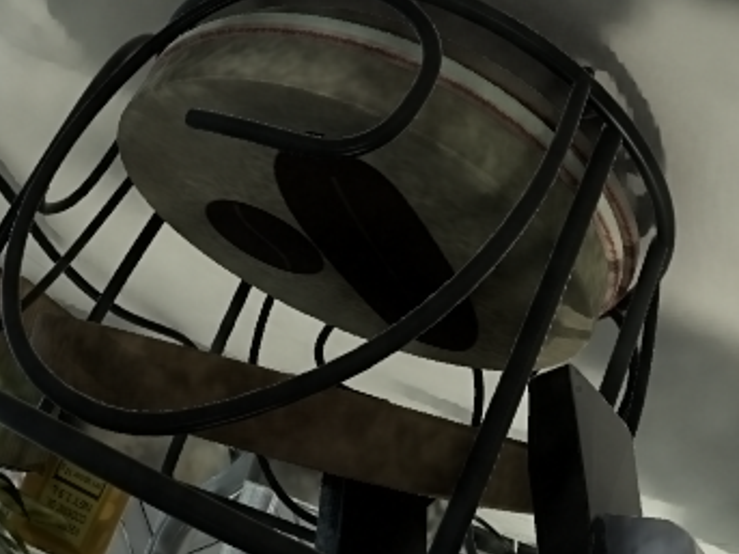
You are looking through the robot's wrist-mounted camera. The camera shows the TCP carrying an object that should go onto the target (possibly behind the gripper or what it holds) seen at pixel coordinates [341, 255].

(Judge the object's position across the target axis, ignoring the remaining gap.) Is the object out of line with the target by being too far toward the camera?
Yes
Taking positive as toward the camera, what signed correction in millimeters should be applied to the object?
-2.2 mm
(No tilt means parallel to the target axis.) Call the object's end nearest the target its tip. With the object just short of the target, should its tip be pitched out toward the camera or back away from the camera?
Back away from the camera
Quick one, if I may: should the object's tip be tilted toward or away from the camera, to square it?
Away
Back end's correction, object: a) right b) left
b
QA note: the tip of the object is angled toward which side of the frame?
Left
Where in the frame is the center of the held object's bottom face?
(309, 382)
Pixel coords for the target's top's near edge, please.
(400, 126)
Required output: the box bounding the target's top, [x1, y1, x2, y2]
[116, 79, 593, 373]
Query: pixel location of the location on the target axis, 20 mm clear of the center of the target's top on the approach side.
(297, 346)
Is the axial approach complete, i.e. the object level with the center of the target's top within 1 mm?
no
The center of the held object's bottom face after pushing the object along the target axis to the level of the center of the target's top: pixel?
(366, 262)
